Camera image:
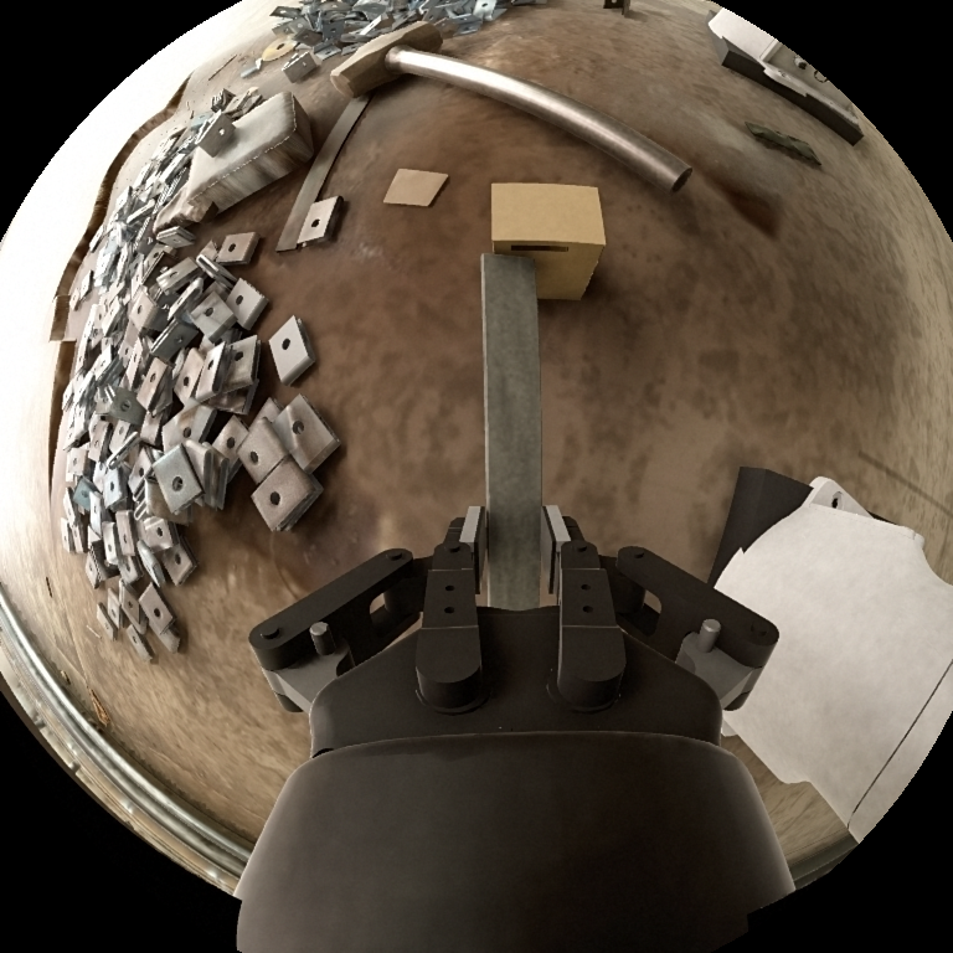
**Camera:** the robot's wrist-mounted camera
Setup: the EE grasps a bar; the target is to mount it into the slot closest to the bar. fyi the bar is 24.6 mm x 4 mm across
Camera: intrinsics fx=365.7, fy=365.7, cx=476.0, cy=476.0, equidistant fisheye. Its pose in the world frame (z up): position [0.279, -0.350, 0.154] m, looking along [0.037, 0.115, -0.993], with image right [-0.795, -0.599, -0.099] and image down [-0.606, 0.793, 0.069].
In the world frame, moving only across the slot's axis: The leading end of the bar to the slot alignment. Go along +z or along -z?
+z
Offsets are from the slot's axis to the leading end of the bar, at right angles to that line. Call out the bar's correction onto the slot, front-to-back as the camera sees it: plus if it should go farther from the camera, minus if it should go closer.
-5.1 mm
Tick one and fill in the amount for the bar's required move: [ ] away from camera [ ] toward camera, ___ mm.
Toward camera, 5.1 mm
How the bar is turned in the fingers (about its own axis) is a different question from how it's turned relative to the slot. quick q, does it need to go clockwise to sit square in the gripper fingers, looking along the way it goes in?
no
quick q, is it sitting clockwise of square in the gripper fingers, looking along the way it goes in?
yes
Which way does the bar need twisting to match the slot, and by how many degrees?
Counterclockwise, 17°
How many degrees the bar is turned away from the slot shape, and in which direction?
17° clockwise
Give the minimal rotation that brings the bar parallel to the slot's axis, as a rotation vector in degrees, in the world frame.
[3, 2, -2]
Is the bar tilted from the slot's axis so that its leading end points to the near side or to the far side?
near side
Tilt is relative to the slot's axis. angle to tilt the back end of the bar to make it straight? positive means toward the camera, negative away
+3°
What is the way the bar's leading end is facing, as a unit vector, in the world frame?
[0.61, -0.79, 0.06]
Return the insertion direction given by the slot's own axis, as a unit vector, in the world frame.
[0.59, -0.81, 0.00]
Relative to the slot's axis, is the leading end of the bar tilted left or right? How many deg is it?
left, 2 degrees
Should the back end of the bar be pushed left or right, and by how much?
Left, 2°
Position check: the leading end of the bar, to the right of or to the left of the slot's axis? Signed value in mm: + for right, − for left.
-14.3
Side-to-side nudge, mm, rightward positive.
14.3 mm
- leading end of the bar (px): (508, 256)
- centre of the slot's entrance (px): (539, 248)
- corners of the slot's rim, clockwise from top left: (510, 245), (569, 246), (567, 252), (511, 250)
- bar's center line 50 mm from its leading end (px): (512, 360)
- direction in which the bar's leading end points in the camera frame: [-0.02, -0.99, -0.12]
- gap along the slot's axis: 1.6 mm
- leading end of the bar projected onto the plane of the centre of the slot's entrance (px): (508, 254)
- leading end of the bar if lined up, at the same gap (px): (539, 251)
